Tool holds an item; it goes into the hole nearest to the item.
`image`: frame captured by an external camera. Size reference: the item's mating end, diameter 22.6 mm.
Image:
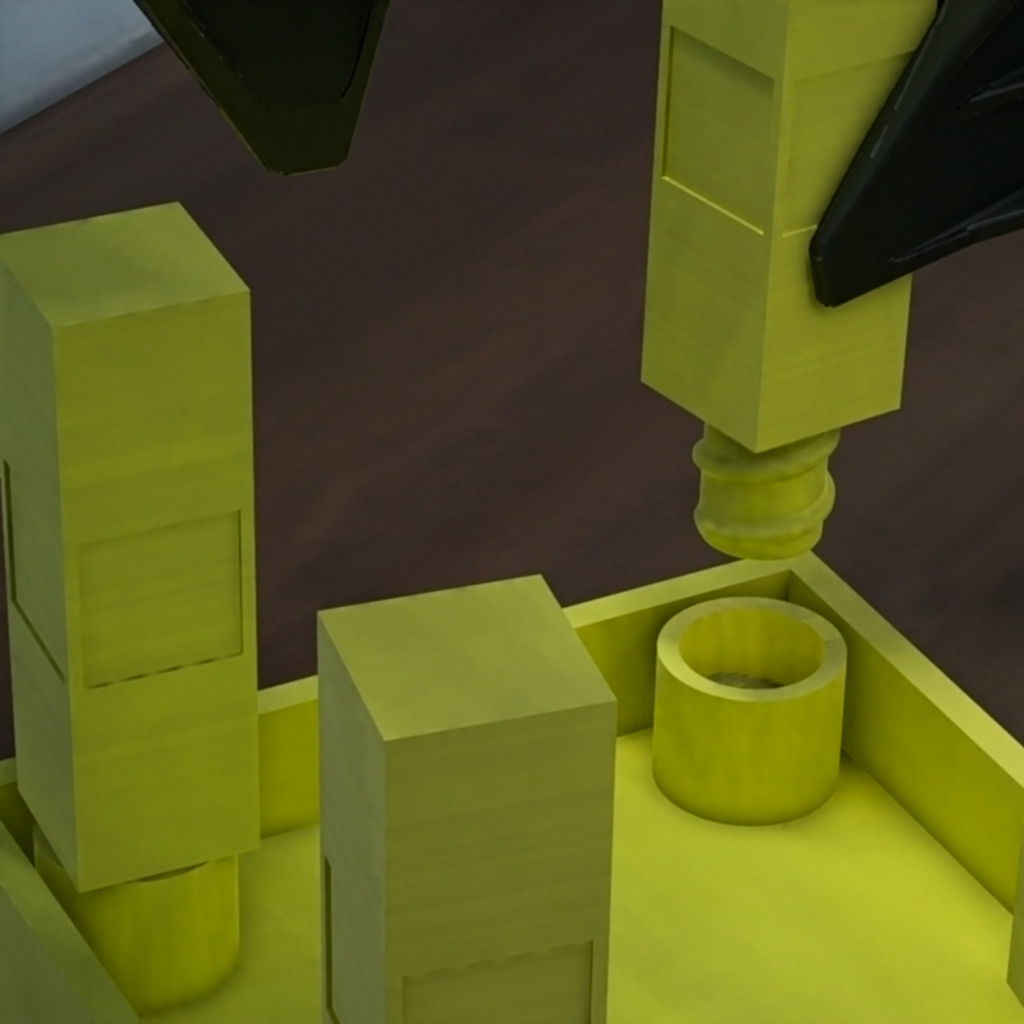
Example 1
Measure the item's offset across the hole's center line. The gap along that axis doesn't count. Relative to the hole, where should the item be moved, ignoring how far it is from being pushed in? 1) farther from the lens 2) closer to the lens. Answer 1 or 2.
1

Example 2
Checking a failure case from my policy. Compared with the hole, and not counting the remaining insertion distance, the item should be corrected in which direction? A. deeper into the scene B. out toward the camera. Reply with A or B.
A

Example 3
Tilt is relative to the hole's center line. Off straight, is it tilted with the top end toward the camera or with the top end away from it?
Top away

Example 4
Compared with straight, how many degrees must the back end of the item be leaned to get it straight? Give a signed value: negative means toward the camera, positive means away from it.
-3°
